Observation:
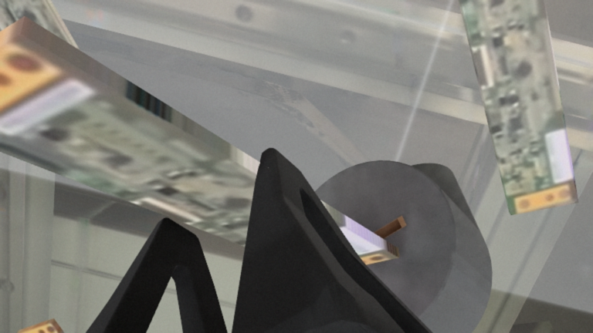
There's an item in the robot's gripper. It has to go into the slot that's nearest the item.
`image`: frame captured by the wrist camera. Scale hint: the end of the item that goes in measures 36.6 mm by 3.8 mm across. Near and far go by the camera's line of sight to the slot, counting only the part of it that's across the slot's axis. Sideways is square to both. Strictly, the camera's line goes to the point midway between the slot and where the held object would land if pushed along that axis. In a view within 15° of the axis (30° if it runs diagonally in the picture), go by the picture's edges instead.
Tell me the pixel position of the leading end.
[357, 262]
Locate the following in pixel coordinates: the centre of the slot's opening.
[361, 246]
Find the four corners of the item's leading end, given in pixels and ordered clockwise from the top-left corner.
[318, 266], [398, 248], [399, 257], [318, 275]
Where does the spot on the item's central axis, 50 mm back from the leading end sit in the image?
[289, 229]
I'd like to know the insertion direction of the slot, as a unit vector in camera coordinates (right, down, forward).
[0.56, 0.43, 0.71]
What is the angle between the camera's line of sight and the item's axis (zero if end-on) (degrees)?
30°
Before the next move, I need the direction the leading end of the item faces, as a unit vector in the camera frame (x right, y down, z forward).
[0.54, 0.36, 0.76]
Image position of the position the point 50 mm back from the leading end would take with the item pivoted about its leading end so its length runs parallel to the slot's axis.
[285, 218]
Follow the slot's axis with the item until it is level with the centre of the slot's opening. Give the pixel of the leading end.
[359, 263]
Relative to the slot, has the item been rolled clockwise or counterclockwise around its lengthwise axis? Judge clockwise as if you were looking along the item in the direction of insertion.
clockwise
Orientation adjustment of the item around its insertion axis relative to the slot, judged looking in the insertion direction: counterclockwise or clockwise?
counterclockwise
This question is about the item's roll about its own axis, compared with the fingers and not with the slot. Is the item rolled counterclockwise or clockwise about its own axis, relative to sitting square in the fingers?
clockwise
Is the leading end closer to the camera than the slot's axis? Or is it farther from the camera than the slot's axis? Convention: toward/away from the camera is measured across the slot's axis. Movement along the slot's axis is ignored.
closer
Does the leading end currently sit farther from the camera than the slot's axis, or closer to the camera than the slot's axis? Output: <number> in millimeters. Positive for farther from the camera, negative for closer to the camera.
-4
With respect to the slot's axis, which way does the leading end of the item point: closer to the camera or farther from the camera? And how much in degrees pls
farther, 4°
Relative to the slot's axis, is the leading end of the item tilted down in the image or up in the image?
up
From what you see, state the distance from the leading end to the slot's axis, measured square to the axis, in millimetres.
7 mm
